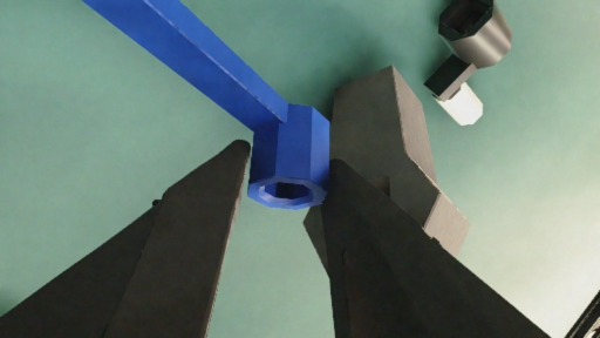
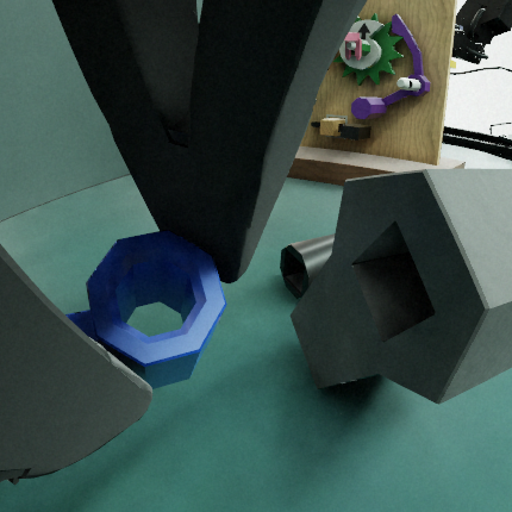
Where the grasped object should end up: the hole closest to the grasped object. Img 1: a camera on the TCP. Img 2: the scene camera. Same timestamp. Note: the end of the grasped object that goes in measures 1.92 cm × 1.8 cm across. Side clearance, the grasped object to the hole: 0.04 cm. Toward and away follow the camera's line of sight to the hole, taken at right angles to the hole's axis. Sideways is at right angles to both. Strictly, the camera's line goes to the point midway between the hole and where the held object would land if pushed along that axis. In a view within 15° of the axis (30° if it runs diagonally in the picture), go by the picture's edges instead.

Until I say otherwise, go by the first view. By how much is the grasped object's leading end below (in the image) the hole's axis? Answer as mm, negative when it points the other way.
0.3
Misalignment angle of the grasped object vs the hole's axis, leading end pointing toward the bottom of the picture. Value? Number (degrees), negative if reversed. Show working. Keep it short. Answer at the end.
Leading end at (310, 172)
50 mm back along its center line: (143, 58)
If it were straight, that would be at (141, 53)
The difference has a component of 3.4 px toward the bottom of the picture
At about 5.87 px/mm, that's 3.4 / 5.87 = 0.6 mm
Its rear end leans asin(0.6 / 50) = 1° that way, so its leading end points toward the top of the picture
Answer: -1
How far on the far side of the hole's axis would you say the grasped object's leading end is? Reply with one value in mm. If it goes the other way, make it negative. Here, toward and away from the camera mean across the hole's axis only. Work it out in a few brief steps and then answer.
The first view: leading end at (310, 172), hole at (363, 209)
The second view: leading end at (210, 303), hole at (388, 285)
Let g be the gap along the axis, d the offset away from the first view's camera, and s the offset downward in the first view
s ≈ 0.3 mm
In the first view it looks 16.4 mm out along the axis: 0.59 g + 0.81 d = 16.4
In the second view it looks -4.6 mm across the axis (down is positive): 0.88 d + 0.47 s = -4.6
Solving: g = 35.2 mm, d = -5.4 mm
Answer: -5.4
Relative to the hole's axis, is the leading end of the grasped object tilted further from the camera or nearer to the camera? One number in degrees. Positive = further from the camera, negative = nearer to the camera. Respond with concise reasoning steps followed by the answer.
If it were straight, the grasped object would be seen about 45° from end-on
It's seen about 43° from end-on
Its rear end leans 45 - 43 = 2° nearer to the camera, so its leading end points further from the camera
Answer: 2
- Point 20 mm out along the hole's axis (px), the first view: (330, 185)
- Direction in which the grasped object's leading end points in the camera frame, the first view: [0.58, 0.39, 0.71]
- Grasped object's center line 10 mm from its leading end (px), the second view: (148, 318)
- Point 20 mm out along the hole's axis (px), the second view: (297, 309)
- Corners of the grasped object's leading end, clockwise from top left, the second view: (210, 245), (230, 314), (211, 350), (196, 295)
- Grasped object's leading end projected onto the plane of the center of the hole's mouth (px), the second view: (390, 260)
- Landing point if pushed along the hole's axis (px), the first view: (374, 218)
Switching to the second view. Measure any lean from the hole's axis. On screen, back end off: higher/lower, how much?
Higher, 2°
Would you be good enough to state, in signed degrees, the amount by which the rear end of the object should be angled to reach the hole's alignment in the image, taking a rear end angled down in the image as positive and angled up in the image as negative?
+2°
